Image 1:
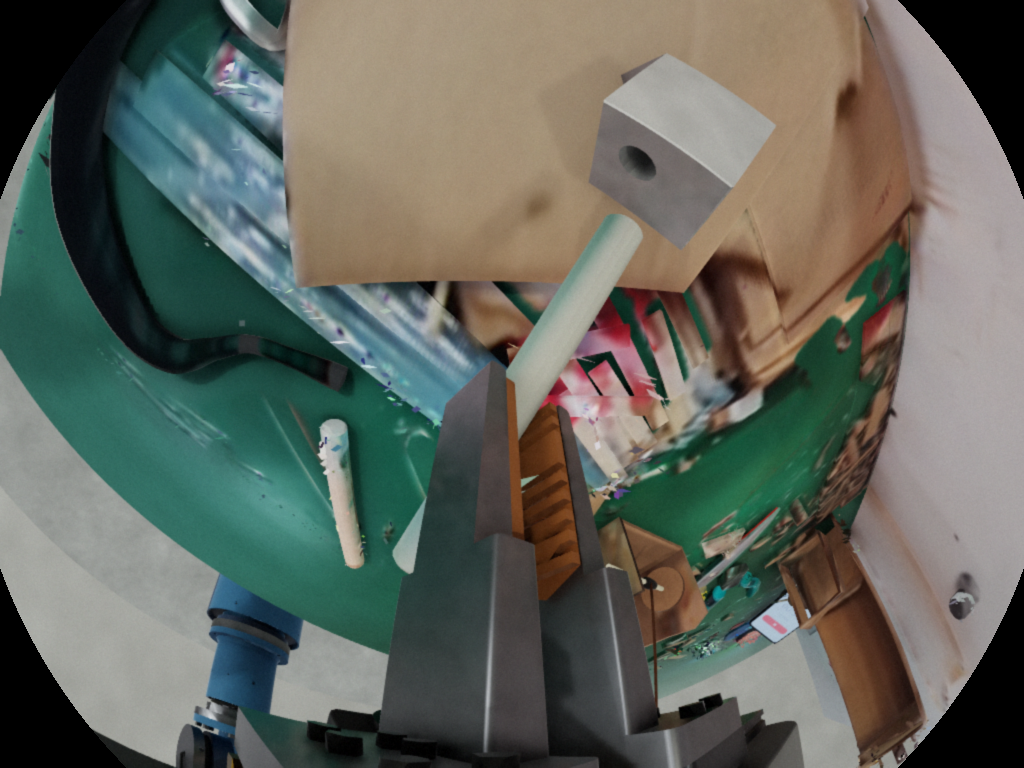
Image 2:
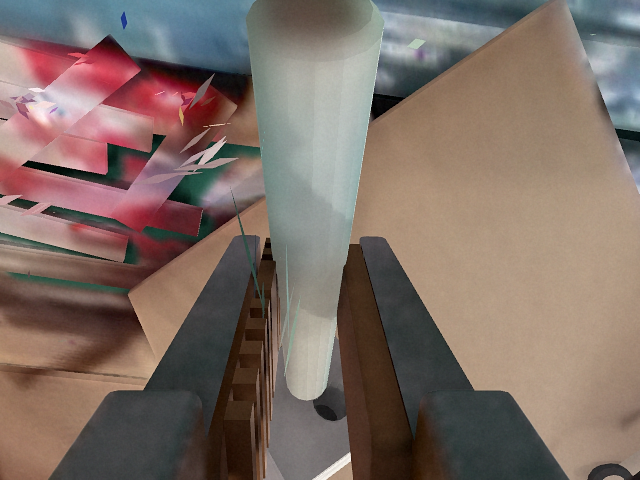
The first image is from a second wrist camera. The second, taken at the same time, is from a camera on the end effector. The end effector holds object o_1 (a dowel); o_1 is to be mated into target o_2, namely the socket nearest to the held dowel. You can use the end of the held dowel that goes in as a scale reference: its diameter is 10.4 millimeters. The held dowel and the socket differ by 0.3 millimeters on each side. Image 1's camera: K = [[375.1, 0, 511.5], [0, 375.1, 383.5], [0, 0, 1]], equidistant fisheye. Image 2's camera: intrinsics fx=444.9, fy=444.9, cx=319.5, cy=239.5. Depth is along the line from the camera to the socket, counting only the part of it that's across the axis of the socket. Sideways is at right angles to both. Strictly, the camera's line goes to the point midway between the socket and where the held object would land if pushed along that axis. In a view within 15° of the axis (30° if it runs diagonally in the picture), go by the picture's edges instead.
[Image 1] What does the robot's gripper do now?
Swing the dowel's tail end 8° to the left, pivoting on its leading end. Move the dowel 8.4 mm to the left and 3.5 mm toward the viewer. Then push it straight in.
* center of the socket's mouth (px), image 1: (637,163)
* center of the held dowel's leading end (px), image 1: (625,225)
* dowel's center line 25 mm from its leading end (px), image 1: (575,305)
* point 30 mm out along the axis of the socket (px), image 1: (565,238)
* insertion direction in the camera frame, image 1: [0.65, -0.76, 0.01]
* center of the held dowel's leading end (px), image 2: (306,380)
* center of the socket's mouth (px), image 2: (332,400)
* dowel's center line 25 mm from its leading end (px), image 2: (307,346)
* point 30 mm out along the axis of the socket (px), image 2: (353,359)
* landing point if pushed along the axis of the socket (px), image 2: (300,399)
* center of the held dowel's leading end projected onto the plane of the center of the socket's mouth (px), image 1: (656,191)

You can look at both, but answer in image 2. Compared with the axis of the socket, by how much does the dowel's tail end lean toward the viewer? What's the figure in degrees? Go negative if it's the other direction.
7
